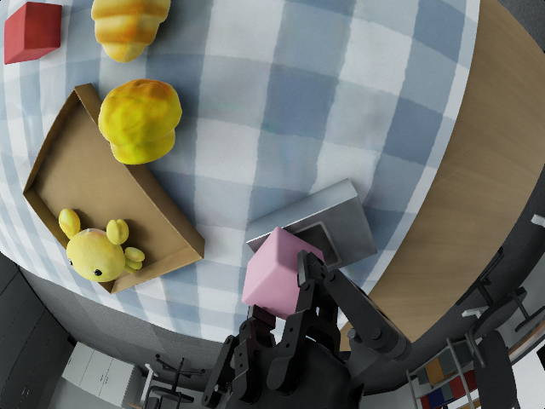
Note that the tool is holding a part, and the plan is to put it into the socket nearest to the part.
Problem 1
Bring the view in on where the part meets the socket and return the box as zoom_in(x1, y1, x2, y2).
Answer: zoom_in(200, 180, 400, 380)
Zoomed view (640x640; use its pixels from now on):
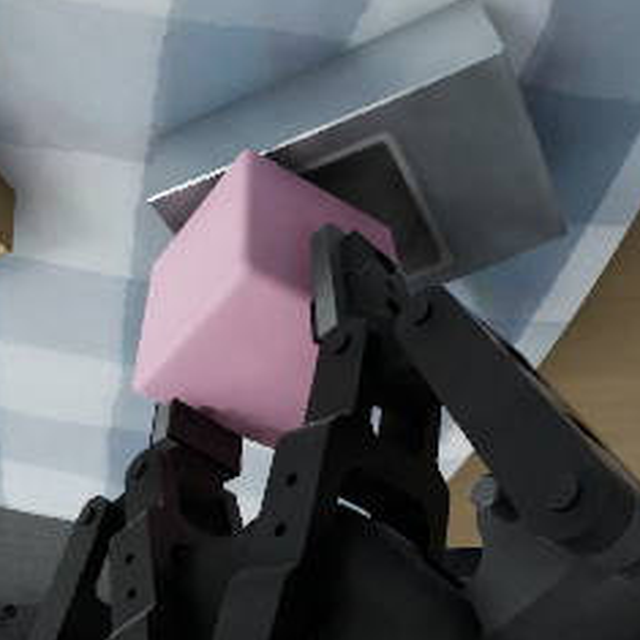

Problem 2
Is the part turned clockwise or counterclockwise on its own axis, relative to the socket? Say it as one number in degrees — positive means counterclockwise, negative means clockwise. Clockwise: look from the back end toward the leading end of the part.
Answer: 28

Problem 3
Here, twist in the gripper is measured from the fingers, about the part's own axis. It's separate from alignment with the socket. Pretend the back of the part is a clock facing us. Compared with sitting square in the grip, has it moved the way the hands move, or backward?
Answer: It has moved backward, 10°.

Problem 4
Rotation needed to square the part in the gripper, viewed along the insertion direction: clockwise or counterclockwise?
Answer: Clockwise

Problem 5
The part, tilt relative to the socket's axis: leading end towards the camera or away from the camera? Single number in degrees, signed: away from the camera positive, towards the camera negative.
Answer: 6

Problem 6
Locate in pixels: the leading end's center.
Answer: (270, 247)

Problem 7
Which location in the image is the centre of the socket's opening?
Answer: (334, 237)

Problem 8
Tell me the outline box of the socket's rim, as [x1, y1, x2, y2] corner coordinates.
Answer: [212, 139, 445, 316]

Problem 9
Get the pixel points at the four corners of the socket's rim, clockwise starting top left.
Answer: (212, 209), (384, 139), (445, 260), (292, 316)

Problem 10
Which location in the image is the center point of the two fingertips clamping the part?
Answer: (273, 318)

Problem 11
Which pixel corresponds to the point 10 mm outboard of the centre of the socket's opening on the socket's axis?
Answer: (337, 262)

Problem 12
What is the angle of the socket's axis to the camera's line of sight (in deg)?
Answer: 43°

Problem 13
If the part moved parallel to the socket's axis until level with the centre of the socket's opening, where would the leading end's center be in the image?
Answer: (270, 238)
